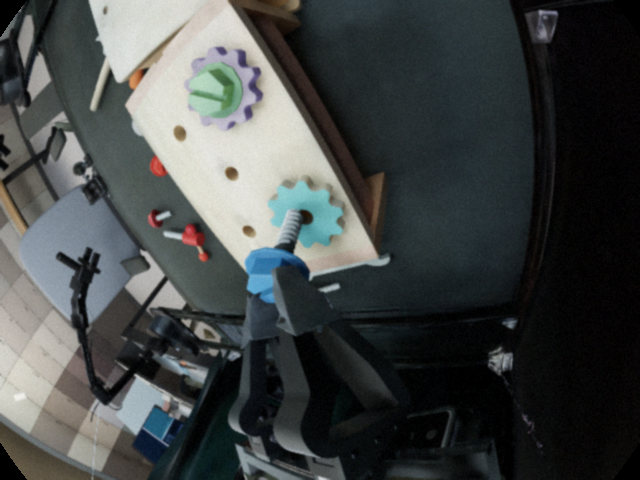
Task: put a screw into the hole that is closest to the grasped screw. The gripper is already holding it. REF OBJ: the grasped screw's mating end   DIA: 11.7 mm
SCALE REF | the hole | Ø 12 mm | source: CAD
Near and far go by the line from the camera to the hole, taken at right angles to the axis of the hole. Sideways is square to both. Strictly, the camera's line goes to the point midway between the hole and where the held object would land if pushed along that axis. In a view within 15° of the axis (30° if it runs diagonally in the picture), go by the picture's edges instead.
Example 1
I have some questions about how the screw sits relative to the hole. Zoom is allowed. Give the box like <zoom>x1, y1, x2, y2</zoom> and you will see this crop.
<zoom>230, 170, 330, 270</zoom>
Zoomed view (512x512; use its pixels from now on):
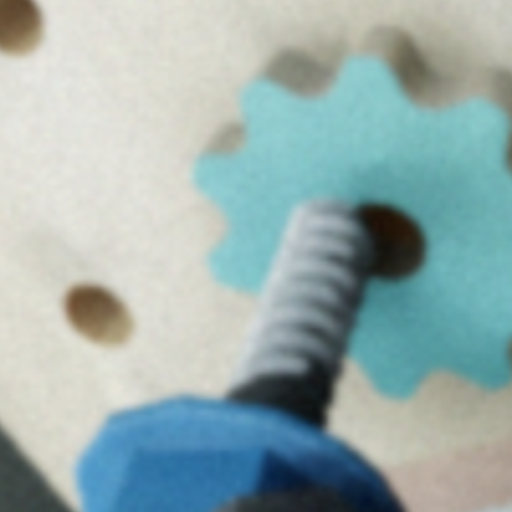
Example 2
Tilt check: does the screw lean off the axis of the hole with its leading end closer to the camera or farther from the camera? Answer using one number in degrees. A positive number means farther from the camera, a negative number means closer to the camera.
-1
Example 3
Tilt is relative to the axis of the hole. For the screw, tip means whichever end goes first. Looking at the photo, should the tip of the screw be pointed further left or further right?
It should be pointed further right.
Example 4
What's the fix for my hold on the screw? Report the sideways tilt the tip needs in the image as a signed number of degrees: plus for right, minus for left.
8°
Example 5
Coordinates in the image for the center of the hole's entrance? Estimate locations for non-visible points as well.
(381, 242)
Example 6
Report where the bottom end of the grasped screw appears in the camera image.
(330, 229)
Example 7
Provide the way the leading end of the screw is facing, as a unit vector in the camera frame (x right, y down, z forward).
[0.14, -0.70, 0.70]
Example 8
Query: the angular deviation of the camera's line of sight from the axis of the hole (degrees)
39
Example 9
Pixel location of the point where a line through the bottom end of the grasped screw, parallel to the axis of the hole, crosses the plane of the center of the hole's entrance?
(341, 210)
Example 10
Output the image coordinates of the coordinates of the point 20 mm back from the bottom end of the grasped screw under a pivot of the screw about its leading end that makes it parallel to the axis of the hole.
(272, 326)
